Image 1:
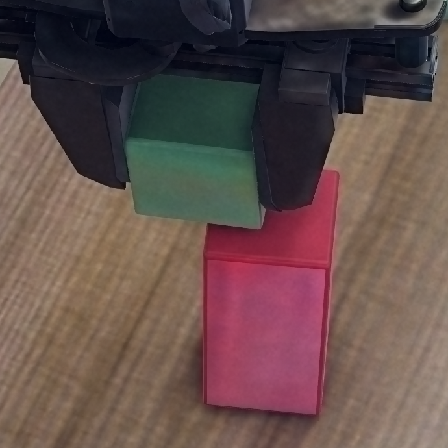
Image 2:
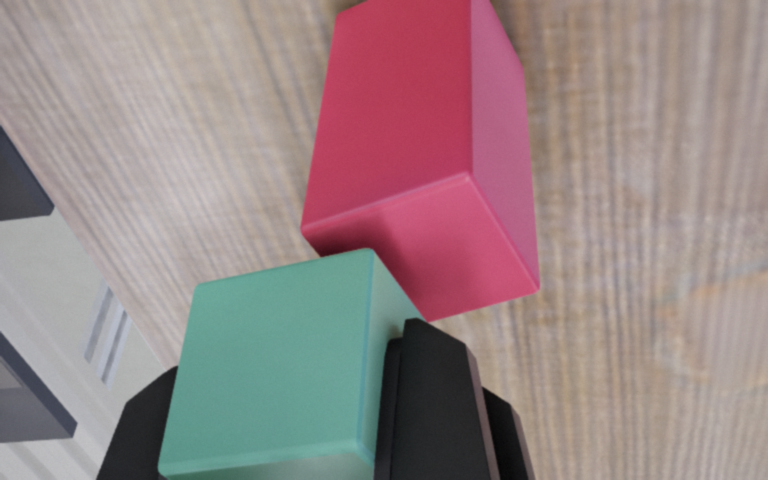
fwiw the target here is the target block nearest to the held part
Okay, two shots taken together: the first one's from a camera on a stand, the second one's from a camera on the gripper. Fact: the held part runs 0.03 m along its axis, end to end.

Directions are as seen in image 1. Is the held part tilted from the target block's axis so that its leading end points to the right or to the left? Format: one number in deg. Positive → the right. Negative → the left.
4
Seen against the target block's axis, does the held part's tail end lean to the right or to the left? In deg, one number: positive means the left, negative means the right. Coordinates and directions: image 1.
4
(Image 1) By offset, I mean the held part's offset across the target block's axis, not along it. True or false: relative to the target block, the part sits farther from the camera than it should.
True
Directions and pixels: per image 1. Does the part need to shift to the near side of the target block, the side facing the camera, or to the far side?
near
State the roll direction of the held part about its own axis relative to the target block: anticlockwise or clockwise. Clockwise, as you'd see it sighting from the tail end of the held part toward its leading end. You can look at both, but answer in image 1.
clockwise
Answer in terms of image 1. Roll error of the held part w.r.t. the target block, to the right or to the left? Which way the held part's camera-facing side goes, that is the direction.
left
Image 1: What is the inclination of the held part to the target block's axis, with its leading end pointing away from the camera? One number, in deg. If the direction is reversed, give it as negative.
6
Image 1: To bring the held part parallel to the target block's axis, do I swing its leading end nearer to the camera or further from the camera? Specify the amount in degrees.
6 deg nearer
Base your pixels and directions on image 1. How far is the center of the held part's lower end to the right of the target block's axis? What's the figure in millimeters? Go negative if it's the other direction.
-14
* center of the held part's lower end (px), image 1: [209, 170]
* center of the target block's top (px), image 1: [272, 210]
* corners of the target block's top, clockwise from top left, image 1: [215, 157], [340, 167], [331, 266], [202, 255]
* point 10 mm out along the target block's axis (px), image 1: [273, 182]
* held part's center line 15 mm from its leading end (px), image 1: [205, 132]
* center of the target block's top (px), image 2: [422, 264]
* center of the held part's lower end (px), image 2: [324, 313]
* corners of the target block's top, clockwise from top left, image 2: [295, 232], [469, 173], [543, 295], [384, 338]
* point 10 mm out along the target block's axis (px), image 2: [420, 314]
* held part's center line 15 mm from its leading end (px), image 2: [315, 401]
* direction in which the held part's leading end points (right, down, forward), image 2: [0.05, -0.81, 0.59]
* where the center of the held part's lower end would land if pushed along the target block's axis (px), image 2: [329, 275]
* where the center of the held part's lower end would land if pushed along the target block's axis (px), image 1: [209, 192]
